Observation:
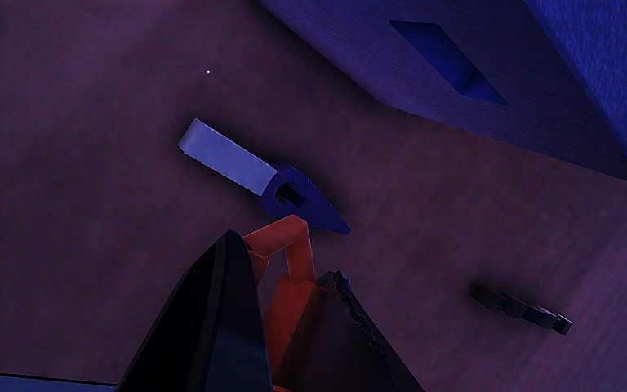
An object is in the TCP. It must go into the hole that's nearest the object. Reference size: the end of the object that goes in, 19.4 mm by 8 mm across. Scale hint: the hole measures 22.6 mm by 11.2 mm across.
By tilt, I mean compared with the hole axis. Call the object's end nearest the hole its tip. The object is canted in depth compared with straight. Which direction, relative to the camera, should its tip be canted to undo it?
Toward the camera

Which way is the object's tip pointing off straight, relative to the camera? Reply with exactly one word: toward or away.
away

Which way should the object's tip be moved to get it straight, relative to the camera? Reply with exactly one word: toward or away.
toward

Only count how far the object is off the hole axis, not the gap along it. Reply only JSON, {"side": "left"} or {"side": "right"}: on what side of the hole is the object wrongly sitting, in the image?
{"side": "left"}

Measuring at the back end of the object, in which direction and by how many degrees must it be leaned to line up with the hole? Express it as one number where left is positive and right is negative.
+8°

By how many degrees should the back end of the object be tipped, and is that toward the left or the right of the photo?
8°, toward the left.
